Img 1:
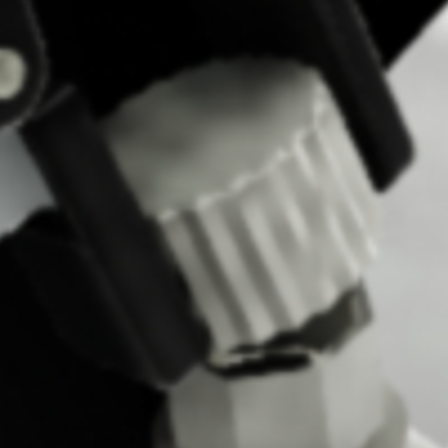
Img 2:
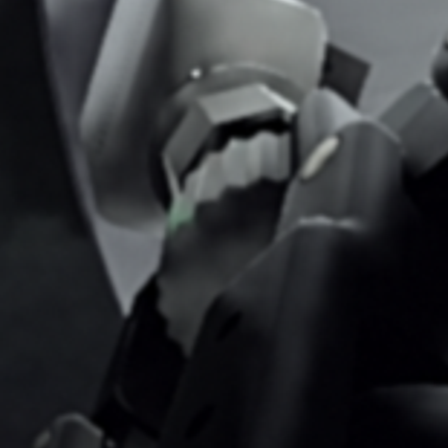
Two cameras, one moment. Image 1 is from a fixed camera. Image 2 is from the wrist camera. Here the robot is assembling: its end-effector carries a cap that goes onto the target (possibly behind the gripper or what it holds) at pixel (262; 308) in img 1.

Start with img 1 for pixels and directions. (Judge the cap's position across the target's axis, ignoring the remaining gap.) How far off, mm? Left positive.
0.7 mm
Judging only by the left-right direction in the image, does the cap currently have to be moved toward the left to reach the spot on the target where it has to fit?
No
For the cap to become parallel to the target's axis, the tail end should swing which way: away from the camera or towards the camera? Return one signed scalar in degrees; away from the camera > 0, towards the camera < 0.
-2
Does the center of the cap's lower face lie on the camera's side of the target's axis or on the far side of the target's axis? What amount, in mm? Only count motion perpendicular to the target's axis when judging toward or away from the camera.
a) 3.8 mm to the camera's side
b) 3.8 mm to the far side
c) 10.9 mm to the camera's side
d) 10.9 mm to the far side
a
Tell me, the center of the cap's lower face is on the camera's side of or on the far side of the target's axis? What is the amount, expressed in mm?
Camera's side, 3.8 mm
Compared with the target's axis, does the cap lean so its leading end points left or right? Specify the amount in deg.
Right, 15°
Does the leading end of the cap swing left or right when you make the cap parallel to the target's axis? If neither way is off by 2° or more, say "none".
Left
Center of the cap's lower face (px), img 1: [249, 261]
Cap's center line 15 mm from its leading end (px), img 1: [200, 159]
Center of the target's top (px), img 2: [264, 192]
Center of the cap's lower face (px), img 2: [279, 238]
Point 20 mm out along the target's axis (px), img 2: [300, 240]
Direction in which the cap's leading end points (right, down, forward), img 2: [0.03, -0.21, 0.98]
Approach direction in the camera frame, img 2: [-0.23, -0.20, 0.95]
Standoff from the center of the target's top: 9.8 mm
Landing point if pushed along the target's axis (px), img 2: [263, 215]
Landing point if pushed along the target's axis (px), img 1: [258, 327]
